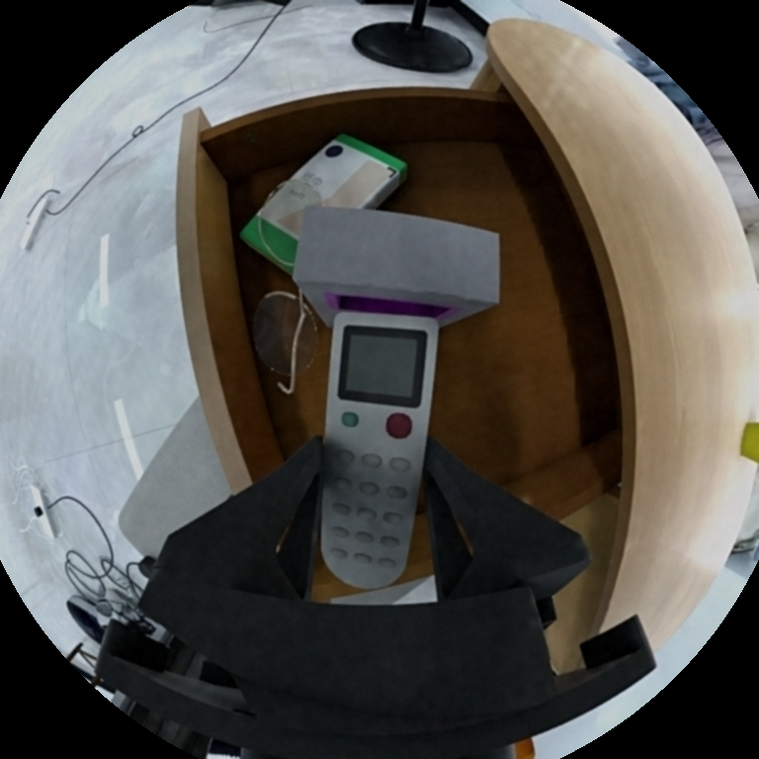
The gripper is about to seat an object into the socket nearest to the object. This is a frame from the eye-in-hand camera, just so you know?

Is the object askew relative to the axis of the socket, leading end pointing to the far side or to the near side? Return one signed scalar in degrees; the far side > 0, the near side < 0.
0
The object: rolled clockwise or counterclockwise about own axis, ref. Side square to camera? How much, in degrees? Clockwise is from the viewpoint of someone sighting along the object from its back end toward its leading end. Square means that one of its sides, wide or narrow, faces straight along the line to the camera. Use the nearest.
Counterclockwise, 9°
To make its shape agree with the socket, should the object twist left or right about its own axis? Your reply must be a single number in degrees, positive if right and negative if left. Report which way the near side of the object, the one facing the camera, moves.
+15
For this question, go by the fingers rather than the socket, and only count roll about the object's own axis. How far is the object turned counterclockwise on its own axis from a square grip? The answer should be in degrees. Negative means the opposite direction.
+12
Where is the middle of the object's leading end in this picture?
(390, 319)
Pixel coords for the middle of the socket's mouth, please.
(390, 307)
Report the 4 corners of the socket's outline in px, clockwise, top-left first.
(335, 294), (452, 308), (432, 318), (339, 308)
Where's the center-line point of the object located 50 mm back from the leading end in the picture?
(378, 438)
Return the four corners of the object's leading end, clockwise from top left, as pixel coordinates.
(336, 311), (438, 318), (436, 327), (352, 321)
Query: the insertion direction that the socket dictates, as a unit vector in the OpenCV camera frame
[0.09, -0.99, -0.05]
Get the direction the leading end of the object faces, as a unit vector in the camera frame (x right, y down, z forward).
[0.09, -0.99, -0.04]
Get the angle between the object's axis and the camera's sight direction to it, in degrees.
81°
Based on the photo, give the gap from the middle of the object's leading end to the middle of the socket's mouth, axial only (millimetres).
5 mm
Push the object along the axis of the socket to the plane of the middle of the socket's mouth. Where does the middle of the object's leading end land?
(391, 307)
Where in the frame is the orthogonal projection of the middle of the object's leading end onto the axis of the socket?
(389, 319)
